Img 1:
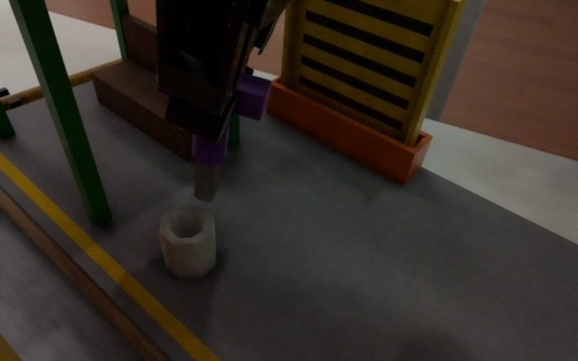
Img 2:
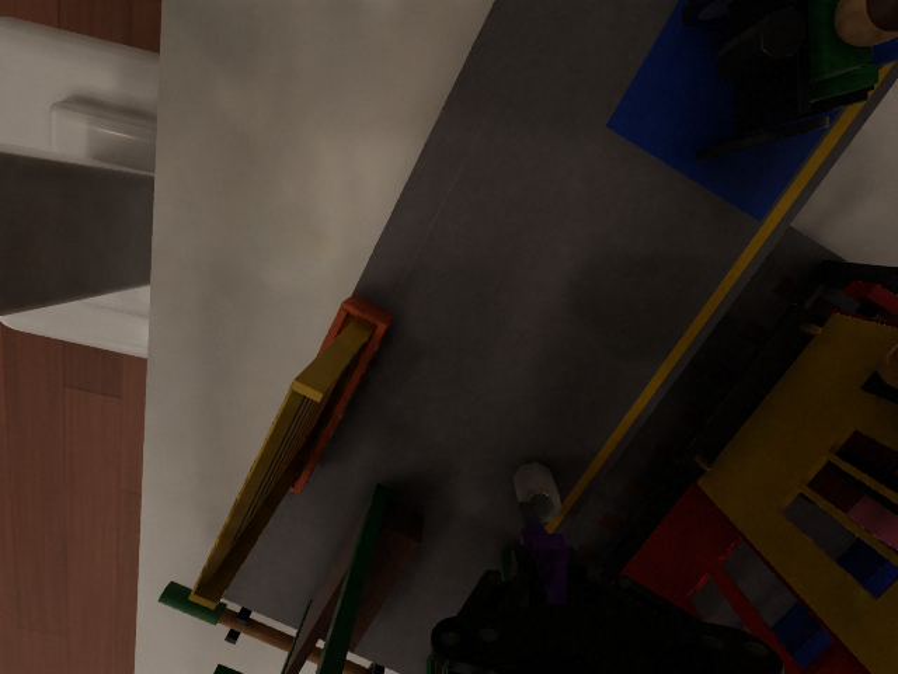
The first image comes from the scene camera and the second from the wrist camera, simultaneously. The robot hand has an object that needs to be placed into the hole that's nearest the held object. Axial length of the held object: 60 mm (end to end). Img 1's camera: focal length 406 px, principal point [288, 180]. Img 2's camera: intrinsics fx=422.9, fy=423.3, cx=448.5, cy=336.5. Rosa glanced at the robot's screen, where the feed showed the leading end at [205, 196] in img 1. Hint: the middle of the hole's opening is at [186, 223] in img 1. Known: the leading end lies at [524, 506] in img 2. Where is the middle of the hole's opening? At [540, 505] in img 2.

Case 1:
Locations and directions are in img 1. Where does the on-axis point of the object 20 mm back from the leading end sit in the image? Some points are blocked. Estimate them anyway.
[208, 162]

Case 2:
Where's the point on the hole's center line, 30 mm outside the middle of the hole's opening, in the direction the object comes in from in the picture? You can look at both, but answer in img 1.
[179, 170]

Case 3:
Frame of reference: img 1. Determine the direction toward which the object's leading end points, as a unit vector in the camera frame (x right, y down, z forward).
[-0.20, 0.70, 0.68]

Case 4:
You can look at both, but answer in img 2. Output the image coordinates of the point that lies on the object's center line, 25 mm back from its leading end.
[533, 535]

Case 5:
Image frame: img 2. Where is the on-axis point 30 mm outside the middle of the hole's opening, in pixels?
[552, 547]

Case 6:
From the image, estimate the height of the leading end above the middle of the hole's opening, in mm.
7.9

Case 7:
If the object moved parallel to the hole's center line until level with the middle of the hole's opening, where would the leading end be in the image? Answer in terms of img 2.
[522, 497]

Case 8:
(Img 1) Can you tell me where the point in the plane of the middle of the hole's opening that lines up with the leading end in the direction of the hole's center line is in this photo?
[206, 209]

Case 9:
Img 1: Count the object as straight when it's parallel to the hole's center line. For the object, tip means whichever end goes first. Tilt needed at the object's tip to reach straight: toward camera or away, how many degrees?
Toward, 4°

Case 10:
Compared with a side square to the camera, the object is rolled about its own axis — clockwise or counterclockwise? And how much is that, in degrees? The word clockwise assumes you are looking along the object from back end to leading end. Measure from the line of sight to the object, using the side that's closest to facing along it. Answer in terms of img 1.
16° clockwise

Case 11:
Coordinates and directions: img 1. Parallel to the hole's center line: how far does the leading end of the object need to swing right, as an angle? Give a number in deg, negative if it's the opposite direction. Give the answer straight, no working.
6

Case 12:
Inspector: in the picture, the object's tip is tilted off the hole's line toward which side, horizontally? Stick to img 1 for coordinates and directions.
Left

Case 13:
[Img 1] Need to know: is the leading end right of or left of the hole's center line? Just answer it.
right

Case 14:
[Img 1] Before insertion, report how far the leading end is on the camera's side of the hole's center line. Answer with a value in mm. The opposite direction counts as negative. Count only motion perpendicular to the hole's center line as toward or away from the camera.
-6.9

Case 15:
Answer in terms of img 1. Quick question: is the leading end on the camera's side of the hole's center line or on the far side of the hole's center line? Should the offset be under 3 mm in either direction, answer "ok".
far side

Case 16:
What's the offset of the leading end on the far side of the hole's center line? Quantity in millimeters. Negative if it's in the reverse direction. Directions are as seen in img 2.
-7.8

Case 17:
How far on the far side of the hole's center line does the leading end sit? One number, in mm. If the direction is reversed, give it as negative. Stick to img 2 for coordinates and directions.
-7.8
